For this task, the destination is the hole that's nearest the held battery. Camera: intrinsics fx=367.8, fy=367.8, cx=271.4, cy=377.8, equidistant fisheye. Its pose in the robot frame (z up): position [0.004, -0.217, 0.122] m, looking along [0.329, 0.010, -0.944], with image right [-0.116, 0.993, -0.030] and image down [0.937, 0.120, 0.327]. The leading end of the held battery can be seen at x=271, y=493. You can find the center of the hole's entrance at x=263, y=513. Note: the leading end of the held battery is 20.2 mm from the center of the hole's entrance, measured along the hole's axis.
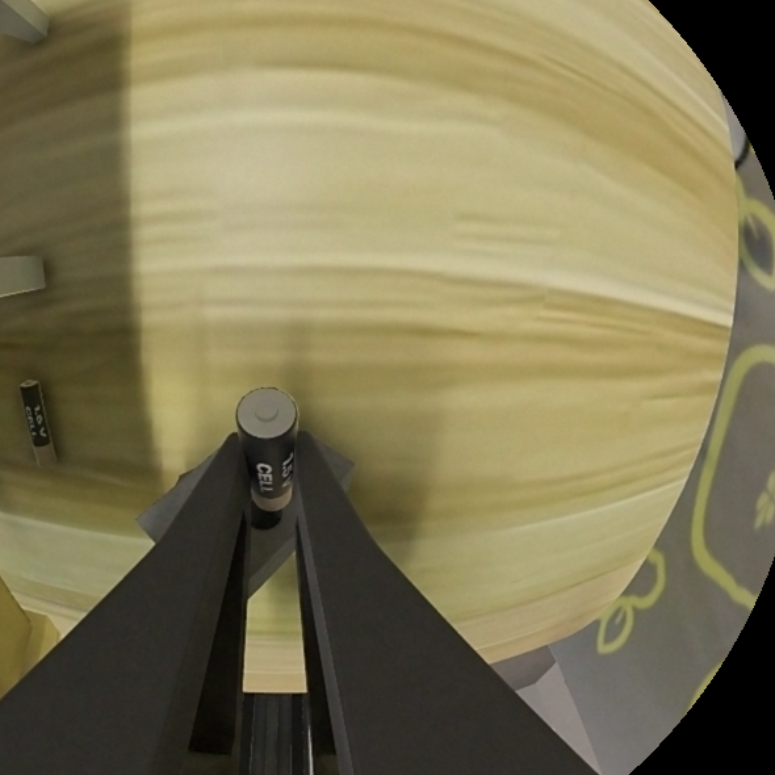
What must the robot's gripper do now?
Tilt the held battery's back end 11 degrees away from the camera, pivoting on its leading end. Shift the held battery 3.2 mm left and 3.9 mm away from the camera. Then push it straight in.
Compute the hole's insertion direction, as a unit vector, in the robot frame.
[0.89, 0.15, -0.43]
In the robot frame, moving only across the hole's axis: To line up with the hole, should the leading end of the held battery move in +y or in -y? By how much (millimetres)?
4.0 mm -y
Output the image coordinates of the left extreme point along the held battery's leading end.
x=252, y=495
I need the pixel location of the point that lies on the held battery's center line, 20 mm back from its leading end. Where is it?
x=270, y=465
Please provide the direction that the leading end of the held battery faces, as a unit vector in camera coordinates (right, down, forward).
[0.02, 0.58, 0.82]
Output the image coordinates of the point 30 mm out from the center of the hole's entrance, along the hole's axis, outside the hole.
x=254, y=463
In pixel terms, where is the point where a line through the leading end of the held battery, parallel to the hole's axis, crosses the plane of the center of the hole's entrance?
x=275, y=522
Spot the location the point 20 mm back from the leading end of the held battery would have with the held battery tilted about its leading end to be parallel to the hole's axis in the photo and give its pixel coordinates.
x=266, y=451
